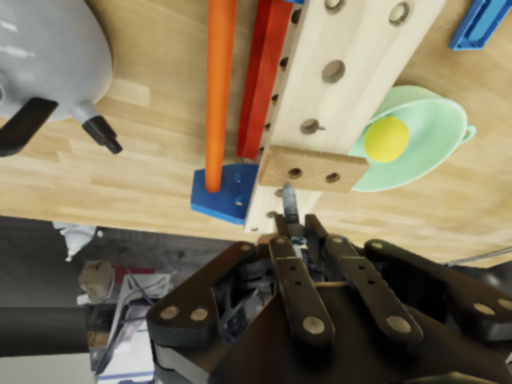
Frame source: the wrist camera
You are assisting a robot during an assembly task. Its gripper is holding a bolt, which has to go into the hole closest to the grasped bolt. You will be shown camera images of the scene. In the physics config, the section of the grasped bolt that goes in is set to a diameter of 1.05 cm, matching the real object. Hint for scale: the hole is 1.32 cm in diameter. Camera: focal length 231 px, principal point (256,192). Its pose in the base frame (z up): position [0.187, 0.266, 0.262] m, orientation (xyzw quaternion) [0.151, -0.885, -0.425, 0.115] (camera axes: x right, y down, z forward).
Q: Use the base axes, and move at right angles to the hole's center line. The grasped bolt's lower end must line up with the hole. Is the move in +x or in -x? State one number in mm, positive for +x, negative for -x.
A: -4.3
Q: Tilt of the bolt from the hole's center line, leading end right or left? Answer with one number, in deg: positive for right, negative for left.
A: +3.3
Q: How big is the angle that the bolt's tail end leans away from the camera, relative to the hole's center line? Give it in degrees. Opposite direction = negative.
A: -0.9
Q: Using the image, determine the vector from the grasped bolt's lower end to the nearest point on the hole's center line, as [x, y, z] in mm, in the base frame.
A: [-4.3, -7.6, 0.0]
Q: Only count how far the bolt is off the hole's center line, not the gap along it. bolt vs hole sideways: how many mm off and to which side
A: 8.0 mm, left
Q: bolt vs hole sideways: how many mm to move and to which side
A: 8.0 mm, right
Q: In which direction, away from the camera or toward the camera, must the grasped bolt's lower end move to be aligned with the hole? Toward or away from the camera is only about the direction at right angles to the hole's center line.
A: toward
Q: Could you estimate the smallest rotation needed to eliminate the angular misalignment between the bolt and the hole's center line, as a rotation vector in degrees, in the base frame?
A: [1, -3, 0]
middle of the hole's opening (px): (294,173)
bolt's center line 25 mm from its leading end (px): (290,210)
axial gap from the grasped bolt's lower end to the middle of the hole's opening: 7.6 mm
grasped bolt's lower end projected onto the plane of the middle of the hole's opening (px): (286,178)
